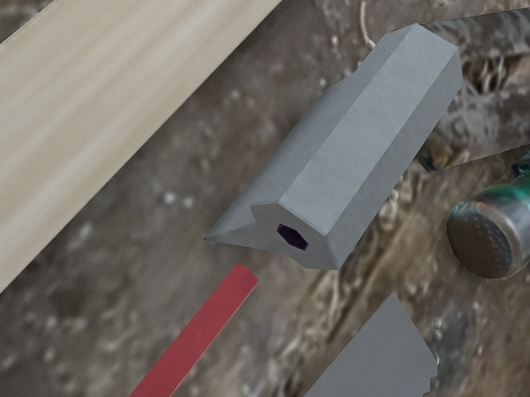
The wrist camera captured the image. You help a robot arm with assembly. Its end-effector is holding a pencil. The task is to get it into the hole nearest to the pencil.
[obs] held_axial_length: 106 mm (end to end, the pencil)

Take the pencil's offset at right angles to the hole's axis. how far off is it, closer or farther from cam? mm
farther, 1.7 mm

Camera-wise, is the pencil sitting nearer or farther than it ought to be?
farther

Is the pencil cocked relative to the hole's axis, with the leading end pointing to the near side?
No

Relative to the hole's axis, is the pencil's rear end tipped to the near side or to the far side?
Near side

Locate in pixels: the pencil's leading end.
(246, 275)

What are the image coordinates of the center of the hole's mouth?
(292, 237)

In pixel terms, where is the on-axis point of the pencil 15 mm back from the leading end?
(199, 334)

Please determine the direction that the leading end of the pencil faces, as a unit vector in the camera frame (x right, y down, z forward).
[0.59, -0.55, 0.59]

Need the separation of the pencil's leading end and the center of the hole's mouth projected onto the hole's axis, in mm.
11.5 mm

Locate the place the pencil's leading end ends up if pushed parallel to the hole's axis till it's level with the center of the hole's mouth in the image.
(279, 231)

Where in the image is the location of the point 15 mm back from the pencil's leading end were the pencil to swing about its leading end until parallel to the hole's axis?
(198, 338)
